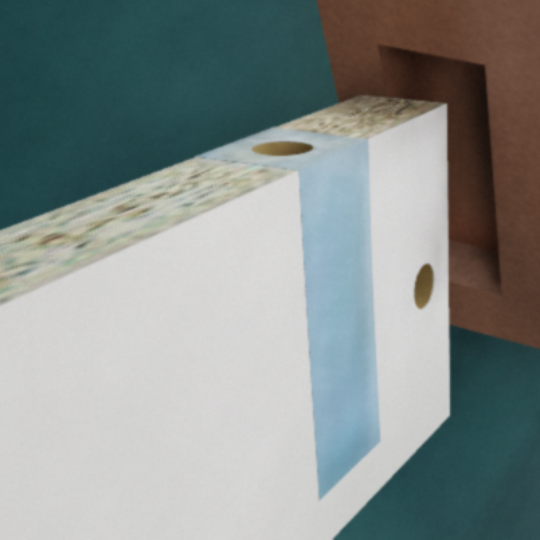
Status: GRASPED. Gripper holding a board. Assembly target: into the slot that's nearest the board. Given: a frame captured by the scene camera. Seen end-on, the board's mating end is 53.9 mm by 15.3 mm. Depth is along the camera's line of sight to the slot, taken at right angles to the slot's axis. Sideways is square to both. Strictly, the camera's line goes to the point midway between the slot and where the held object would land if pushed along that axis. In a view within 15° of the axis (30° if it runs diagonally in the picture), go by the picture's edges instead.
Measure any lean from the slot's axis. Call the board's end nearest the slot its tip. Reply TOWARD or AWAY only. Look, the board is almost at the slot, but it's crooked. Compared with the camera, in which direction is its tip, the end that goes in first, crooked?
AWAY
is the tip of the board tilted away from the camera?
yes
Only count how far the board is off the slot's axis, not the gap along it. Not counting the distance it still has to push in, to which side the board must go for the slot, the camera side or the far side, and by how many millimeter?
To the camera side, 0.8 mm.
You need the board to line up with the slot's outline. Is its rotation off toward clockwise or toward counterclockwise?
It's off toward counterclockwise.
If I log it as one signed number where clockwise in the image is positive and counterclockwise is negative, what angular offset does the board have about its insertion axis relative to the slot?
-8°
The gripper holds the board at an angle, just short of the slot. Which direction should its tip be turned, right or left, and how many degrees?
Left, 15 degrees
